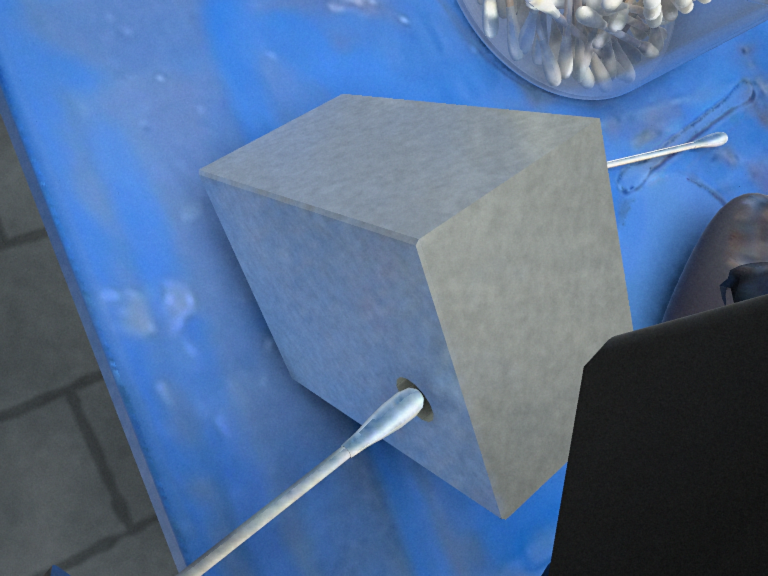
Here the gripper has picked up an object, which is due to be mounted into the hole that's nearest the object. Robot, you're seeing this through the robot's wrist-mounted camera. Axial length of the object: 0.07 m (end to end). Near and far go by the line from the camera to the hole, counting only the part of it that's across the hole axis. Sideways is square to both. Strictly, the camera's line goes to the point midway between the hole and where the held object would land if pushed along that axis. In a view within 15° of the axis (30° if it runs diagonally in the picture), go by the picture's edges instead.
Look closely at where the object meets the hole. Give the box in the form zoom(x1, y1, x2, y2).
zoom(240, 270, 520, 550)
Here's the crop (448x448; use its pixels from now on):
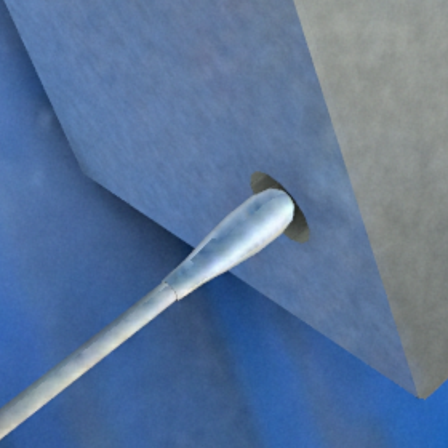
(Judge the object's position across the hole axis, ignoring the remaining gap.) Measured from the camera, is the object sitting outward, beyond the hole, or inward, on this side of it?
Inward
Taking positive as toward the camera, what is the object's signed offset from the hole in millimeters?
+8.9 mm
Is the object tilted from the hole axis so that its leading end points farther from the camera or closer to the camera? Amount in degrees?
farther, 3°
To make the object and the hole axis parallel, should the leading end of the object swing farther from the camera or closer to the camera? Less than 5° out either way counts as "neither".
neither
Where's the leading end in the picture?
(287, 198)
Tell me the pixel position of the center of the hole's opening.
(279, 207)
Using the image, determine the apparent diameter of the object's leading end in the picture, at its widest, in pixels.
40 px
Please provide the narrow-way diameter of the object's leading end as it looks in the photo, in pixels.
17 px
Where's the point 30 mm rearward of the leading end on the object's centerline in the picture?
(35, 397)
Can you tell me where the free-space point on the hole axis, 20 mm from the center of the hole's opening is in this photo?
(127, 326)
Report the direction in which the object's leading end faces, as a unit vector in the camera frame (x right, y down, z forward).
[0.73, -0.49, 0.47]
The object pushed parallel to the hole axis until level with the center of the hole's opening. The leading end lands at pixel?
(304, 184)
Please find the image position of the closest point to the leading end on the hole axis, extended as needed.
(262, 220)
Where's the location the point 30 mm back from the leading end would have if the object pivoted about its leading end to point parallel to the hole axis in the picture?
(32, 398)
